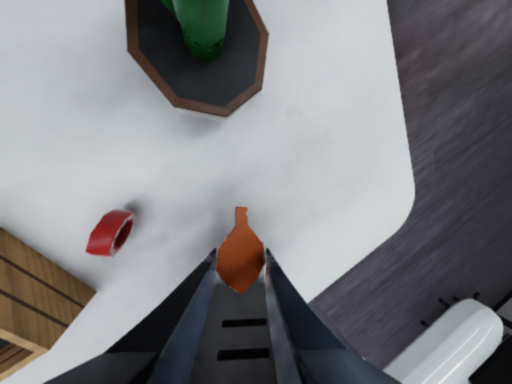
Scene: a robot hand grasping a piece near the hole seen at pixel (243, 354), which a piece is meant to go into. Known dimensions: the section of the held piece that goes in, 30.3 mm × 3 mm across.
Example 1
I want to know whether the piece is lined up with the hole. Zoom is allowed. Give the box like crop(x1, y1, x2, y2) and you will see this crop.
crop(150, 174, 360, 384)
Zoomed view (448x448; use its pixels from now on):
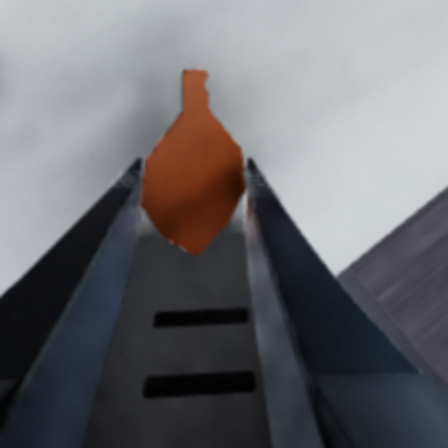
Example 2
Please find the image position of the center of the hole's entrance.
(199, 384)
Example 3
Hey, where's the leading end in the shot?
(196, 253)
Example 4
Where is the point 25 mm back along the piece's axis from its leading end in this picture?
(195, 174)
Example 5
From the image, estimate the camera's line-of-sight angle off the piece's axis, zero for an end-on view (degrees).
55°
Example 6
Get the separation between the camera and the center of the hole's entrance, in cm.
13.5 cm
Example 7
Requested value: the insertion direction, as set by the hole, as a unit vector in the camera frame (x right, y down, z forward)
[0.01, 0.96, 0.27]
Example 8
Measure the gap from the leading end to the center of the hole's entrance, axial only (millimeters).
28 mm
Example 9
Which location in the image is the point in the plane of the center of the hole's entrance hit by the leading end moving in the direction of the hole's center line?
(199, 319)
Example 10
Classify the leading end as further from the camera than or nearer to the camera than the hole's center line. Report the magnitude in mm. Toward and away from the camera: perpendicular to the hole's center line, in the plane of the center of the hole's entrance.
Further, 17 mm
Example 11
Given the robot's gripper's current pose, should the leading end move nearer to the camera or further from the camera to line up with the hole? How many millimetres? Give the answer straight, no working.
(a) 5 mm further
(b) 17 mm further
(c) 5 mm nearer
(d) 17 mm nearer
d
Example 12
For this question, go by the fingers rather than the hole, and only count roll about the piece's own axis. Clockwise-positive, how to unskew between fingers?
+18°
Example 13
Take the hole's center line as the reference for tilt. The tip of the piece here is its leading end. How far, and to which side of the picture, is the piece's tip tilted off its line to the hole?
2° to the left
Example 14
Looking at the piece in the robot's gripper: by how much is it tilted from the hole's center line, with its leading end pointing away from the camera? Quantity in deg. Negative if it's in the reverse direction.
-14
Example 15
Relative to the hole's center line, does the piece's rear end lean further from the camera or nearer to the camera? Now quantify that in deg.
Further, 14°
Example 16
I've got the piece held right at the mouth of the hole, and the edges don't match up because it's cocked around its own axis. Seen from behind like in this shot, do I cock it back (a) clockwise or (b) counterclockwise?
a
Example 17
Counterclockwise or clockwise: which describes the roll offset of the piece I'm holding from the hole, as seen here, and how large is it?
Counterclockwise, 17°.
